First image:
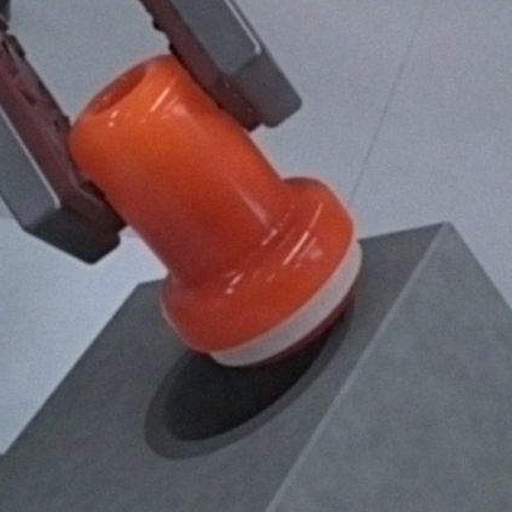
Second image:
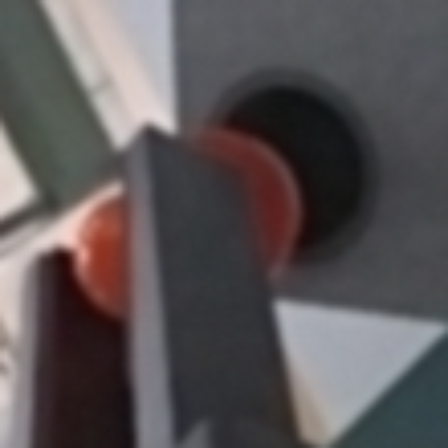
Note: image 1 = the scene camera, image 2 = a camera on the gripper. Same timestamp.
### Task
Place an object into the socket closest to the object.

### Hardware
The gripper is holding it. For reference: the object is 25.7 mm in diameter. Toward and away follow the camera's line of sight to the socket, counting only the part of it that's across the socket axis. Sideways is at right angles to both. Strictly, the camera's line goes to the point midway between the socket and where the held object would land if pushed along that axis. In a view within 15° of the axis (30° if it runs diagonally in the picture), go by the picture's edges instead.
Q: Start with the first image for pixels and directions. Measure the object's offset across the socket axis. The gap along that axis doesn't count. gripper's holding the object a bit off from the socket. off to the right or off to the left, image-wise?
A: to the right
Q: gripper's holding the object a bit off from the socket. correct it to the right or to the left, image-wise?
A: to the left
